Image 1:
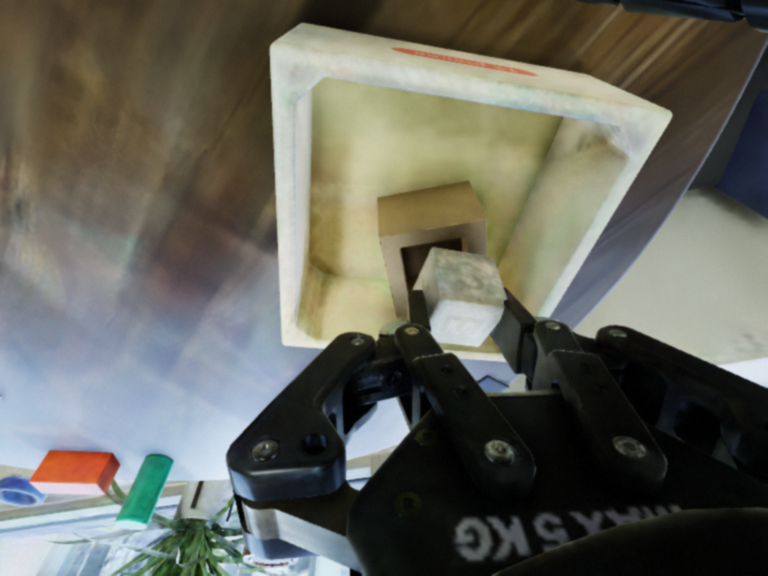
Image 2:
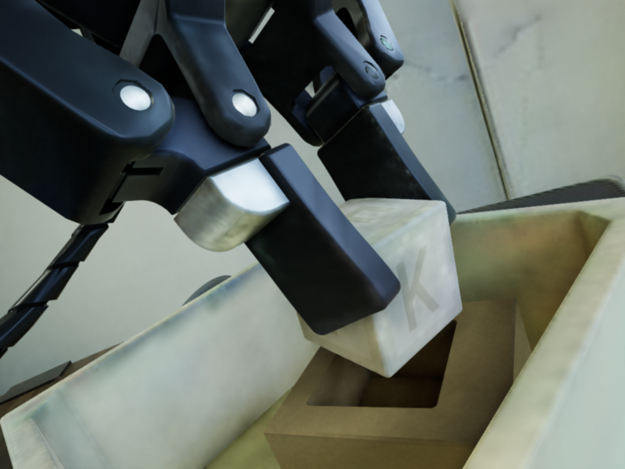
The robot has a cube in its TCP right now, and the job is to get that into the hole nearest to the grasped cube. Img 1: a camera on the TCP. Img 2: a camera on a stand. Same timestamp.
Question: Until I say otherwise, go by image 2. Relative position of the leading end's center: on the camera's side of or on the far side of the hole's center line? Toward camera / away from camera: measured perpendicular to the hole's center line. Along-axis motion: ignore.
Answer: far side
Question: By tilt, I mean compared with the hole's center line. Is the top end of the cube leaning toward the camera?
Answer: Yes
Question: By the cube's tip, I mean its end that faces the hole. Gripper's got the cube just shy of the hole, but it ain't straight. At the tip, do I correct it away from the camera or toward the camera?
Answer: Toward
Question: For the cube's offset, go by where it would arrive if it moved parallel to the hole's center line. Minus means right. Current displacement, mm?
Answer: -2.4 mm
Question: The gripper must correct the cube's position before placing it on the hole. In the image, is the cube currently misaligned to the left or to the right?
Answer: To the right
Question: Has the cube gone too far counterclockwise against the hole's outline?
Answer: No
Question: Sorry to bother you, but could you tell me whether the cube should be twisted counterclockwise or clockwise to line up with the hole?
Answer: Counterclockwise
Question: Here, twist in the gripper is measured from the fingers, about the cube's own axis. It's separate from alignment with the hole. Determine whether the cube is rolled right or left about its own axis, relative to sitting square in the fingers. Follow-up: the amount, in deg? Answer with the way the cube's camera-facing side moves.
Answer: left, 14°
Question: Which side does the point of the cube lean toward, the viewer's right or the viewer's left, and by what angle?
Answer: The viewer's left, 6°
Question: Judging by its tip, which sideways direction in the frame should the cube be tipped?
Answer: Right
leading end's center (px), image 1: (450, 273)
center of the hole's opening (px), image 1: (436, 269)
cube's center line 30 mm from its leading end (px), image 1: (461, 325)
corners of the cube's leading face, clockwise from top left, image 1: (431, 245), (494, 256), (467, 297), (411, 289)
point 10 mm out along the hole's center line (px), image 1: (439, 282)
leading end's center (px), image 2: (381, 326)
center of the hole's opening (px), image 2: (384, 360)
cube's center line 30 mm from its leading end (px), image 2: (356, 219)
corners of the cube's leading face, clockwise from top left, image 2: (303, 340), (375, 287), (464, 311), (389, 381)
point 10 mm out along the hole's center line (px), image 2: (371, 326)
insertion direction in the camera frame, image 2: [0.36, 0.90, 0.24]
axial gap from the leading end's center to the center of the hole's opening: 6.1 mm
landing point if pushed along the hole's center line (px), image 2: (389, 345)
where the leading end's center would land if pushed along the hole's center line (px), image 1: (448, 266)
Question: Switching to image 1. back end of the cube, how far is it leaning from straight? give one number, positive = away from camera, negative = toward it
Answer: +8°
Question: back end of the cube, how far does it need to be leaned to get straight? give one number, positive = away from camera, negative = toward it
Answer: -8°
